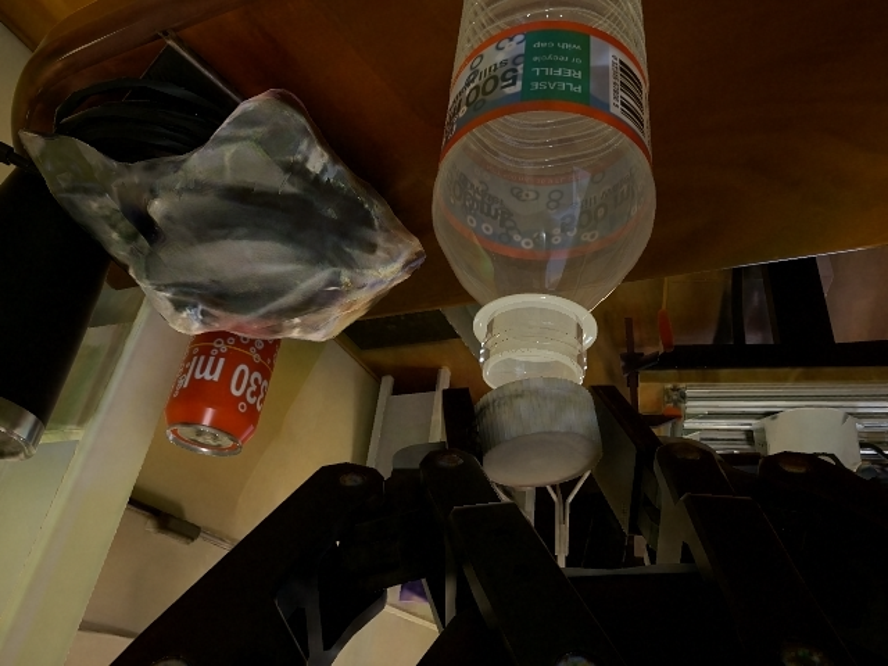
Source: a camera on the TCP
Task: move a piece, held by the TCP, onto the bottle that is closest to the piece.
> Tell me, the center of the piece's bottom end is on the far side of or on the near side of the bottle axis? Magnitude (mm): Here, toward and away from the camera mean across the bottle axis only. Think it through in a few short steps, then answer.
Leading end at [532, 409], bottle at [532, 378]
Gap along the axis ≈ 6.0 mm
Pushed straight on, it lands at [533, 388]
Its miss has a component of 9.6 px to the far side
Scale that way ≈ 1.8 px/mm
Offset = 9.6 / 1.8 = 5.3 mm
So: Far side, 5.3 mm
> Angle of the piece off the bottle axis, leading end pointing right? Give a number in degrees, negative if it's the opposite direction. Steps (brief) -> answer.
Leading end at [532, 409]
10 mm back along its center line: [538, 444]
If it were straight, that would be at [530, 446]
The difference has a component of 8.0 px right
At about 4.15 px/mm, that's 8.0 / 4.15 = 1.9 mm
Its back end leans asin(1.9 / 10) = 11° that way, so its leading end points left
So: -11
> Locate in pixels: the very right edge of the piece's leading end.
[592, 403]
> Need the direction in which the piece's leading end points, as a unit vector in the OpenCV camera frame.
[-0.07, -0.78, 0.62]
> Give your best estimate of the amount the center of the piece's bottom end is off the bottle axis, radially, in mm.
5.4 mm
